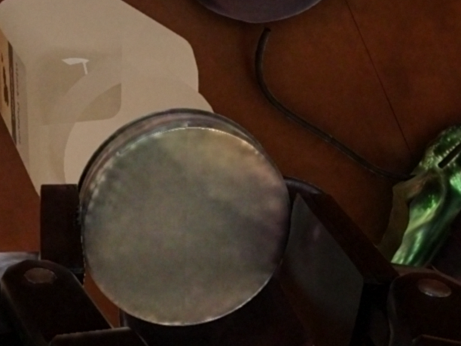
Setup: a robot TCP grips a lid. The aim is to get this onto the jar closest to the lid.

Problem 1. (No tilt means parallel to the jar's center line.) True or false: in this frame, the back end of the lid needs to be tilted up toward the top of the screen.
False

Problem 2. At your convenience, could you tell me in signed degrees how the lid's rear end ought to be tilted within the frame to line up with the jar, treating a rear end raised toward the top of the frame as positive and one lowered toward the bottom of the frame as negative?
-7°

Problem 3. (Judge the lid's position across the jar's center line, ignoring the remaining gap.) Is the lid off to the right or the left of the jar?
It's off to the right.

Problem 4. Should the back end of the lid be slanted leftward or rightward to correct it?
It should be slanted rightward.

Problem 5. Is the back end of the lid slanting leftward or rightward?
It slants leftward.

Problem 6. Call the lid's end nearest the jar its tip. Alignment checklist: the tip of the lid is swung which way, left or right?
right

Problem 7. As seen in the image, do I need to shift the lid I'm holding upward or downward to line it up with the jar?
upward

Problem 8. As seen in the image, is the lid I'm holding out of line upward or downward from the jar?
downward
